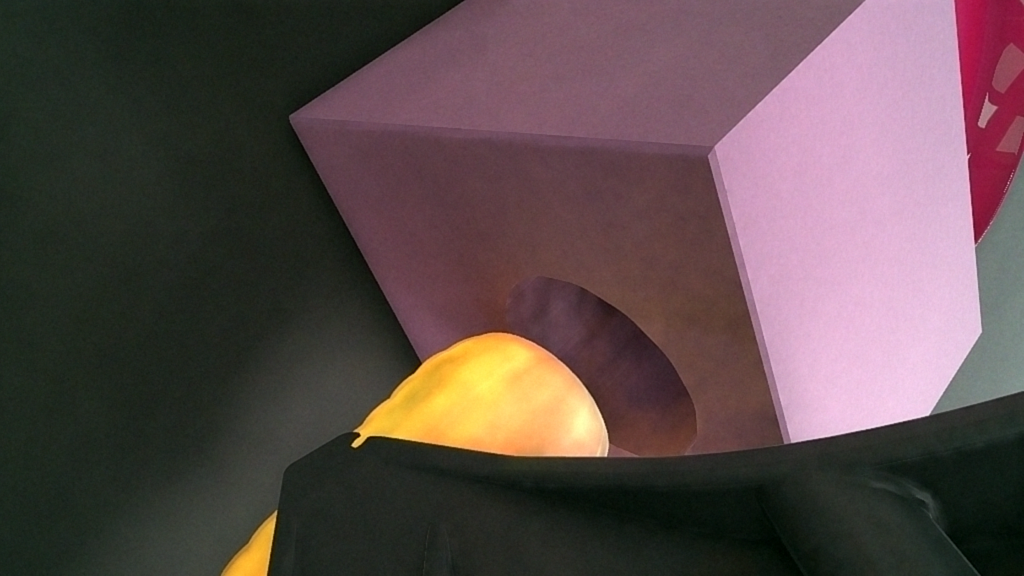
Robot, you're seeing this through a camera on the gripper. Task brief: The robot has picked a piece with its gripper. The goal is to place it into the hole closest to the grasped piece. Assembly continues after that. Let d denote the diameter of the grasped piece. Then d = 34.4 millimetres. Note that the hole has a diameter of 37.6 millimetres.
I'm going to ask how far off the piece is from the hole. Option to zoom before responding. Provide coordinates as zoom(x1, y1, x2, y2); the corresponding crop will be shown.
zoom(340, 140, 750, 550)
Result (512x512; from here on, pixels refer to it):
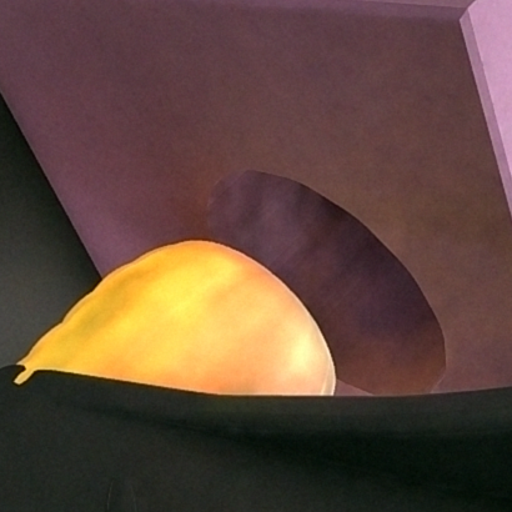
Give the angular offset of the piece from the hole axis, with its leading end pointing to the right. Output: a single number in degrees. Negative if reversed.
0.4
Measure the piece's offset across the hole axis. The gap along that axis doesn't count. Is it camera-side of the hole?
No.
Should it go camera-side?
Yes.
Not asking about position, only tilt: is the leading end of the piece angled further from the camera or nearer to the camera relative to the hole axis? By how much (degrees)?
12.8° nearer
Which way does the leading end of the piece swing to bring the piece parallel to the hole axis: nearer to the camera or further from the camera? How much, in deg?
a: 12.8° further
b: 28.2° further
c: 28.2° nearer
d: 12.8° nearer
a
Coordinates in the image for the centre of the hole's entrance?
x=318, y=289
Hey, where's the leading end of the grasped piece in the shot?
x=282, y=288
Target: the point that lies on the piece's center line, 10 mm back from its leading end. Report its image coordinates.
x=228, y=344
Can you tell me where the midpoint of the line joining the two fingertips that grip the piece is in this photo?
x=42, y=451
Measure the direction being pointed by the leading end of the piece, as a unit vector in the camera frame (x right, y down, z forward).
[0.69, -0.67, 0.26]
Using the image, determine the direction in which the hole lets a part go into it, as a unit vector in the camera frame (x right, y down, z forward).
[0.65, -0.60, 0.46]
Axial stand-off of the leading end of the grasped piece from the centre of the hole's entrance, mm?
2.0 mm
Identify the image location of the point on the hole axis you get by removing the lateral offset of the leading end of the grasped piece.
x=309, y=299
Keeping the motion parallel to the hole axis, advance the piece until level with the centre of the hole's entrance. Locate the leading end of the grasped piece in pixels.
x=291, y=278
